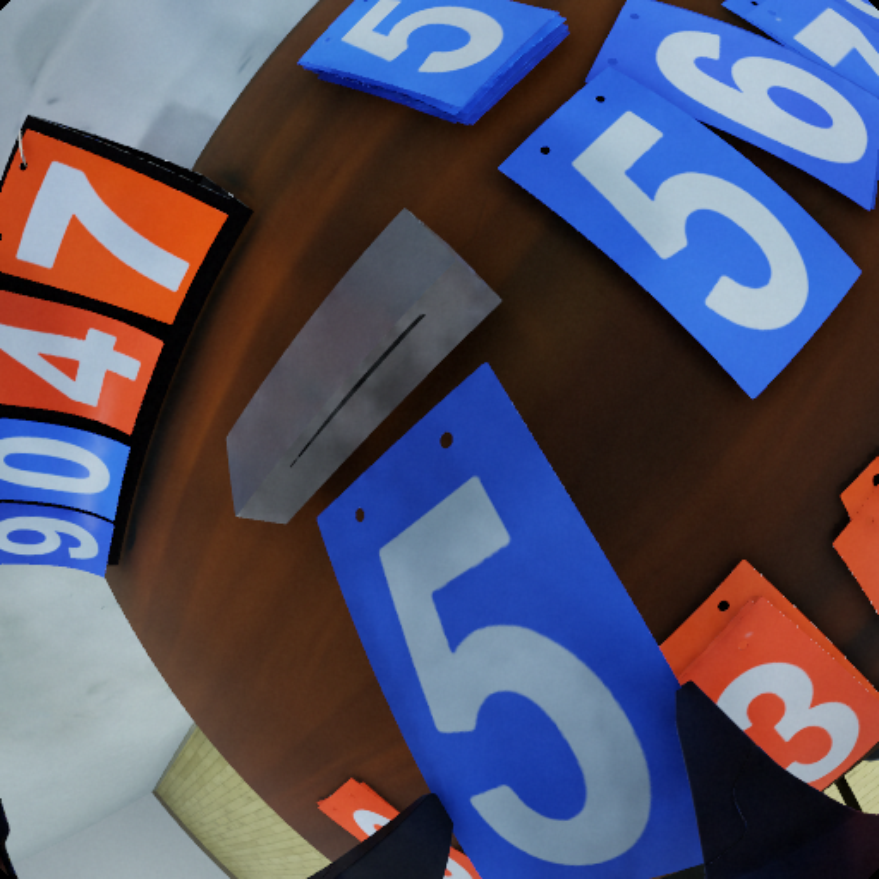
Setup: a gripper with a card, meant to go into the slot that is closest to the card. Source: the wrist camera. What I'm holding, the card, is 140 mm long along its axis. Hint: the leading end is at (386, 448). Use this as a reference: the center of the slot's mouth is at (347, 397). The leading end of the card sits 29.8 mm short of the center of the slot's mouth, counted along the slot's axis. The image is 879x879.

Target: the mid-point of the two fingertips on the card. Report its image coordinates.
(551, 769)
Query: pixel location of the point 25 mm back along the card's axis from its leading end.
(419, 520)
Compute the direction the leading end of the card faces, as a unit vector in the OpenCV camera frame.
[-0.42, -0.76, 0.50]
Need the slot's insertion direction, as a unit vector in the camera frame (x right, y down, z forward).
[-0.39, -0.73, 0.56]
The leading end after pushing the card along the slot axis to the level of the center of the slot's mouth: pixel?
(359, 383)
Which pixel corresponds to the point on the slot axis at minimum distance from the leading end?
(372, 463)
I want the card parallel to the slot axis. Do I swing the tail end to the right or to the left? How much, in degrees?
2° left
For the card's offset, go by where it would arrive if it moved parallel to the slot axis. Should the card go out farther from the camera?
Yes
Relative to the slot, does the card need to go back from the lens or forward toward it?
Back from the lens, 4 mm.
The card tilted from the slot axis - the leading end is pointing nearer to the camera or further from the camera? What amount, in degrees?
4° nearer
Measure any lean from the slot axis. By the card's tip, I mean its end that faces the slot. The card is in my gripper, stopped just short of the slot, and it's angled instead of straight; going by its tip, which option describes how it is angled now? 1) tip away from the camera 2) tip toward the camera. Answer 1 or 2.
2
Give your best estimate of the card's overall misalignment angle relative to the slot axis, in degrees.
4
